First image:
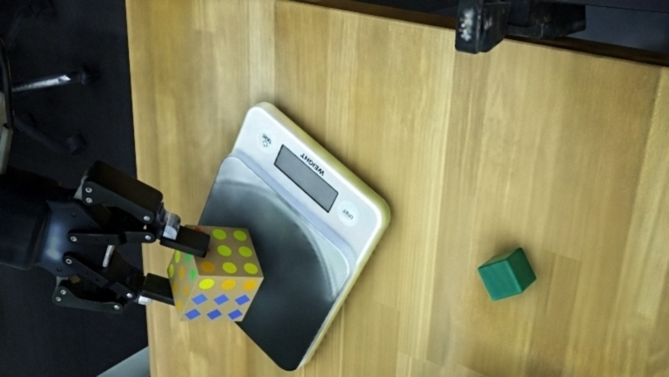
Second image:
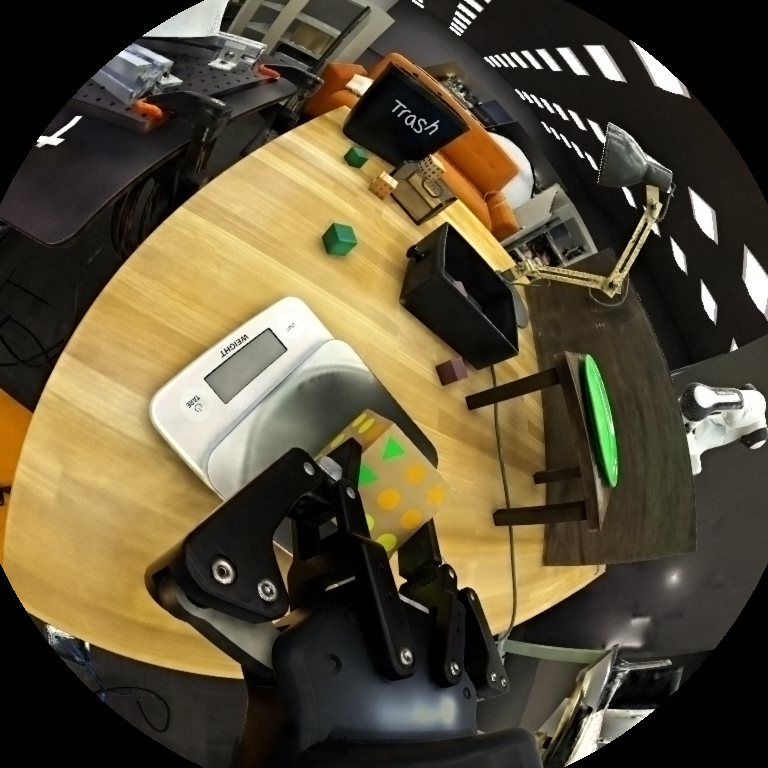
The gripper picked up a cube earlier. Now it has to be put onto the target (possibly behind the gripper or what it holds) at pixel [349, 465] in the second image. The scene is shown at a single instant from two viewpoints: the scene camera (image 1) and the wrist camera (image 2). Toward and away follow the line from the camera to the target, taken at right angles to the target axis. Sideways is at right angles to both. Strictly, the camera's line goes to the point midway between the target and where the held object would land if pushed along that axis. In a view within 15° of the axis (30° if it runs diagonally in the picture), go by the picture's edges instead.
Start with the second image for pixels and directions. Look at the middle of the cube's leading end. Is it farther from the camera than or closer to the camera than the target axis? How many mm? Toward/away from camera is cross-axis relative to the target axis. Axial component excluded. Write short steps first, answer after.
The second image: leading end at [363, 465], target at [349, 465]
The first image: leading end at [244, 274], target at [259, 266]
Let g be the gap along the axis, d the offset away from the second image's camera, and s the offset downward in the second image
s ≈ 1.3 mm
In the second image it looks 9.6 mm out along the axis: 0.54 g + 0.84 d = 9.6
In the first image it looks 13.7 mm out along the axis: 0.76 g + 0.2 d + 0.62 s = 13.7
Solving: g = 16.8 mm, d = 0.6 mm
Final answer: Farther, 0.6 mm
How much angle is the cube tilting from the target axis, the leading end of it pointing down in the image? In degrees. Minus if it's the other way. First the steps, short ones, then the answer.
Leading end at [363, 465]
50 mm back along its center line: [385, 495]
If it were straight, that would be at [417, 459]
The difference has a component of 30.8 px down in the image
At about 1.87 px/mm, that's 30.8 / 1.87 = 16.5 mm
Its back end leans asin(16.5 / 50) = 19° that way, so its leading end points up in the image
Final answer: -19
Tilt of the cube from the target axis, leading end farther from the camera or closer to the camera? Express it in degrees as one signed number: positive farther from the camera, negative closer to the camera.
24
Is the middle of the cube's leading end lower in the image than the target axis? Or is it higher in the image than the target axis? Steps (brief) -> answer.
Leading end at [363, 465], target at [349, 465]
Gap along the axis ≈ 17.0 mm
Pushed straight on, it lands at [350, 467]
Its miss has a component of 1.8 px down in the image
Scale that way ≈ 1.38 px/mm
Offset = 1.8 / 1.38 = 1.3 mm
Final answer: Lower
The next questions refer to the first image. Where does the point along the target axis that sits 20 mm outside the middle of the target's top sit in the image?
[243, 275]
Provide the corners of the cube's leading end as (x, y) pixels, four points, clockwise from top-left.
[247, 228], [264, 277], [241, 321], [227, 272]
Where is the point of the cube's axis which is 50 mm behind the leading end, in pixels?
[188, 272]
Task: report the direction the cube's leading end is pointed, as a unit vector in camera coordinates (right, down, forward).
[0.87, 0.08, 0.49]
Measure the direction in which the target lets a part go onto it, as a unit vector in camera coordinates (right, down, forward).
[0.60, -0.30, 0.74]
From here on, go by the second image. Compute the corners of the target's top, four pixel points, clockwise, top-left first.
[193, 468], [338, 329], [443, 456], [366, 601]
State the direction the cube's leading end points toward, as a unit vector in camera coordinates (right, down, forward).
[-0.29, -0.04, 0.96]
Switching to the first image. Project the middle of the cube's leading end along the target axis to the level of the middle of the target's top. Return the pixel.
[258, 267]
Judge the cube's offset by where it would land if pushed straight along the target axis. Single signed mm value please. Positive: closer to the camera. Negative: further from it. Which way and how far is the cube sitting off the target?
-1.4
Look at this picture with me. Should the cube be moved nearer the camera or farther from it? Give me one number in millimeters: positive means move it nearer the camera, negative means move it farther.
+1.4 mm
